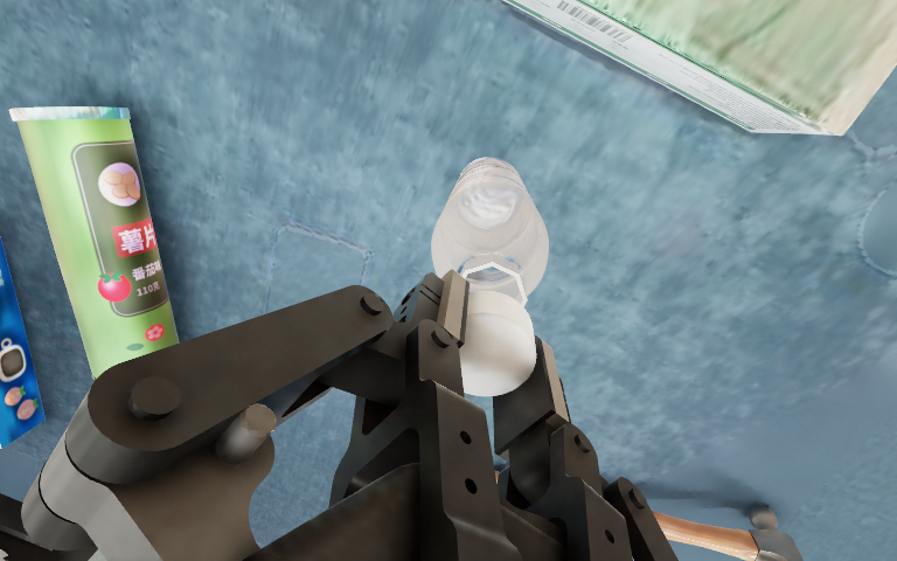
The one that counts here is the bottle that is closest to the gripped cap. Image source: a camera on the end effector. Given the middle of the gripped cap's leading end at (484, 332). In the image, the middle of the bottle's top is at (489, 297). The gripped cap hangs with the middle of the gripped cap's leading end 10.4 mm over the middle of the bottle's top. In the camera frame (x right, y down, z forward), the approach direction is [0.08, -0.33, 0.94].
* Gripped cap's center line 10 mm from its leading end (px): (484, 350)
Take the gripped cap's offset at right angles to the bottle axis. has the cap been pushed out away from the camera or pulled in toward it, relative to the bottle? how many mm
pushed out away from the camera, 8 mm
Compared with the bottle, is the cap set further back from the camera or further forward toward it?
Further back
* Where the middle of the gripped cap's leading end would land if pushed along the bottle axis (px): (485, 319)
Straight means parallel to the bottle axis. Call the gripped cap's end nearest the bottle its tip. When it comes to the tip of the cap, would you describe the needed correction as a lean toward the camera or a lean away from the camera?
Away
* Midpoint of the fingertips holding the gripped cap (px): (481, 337)
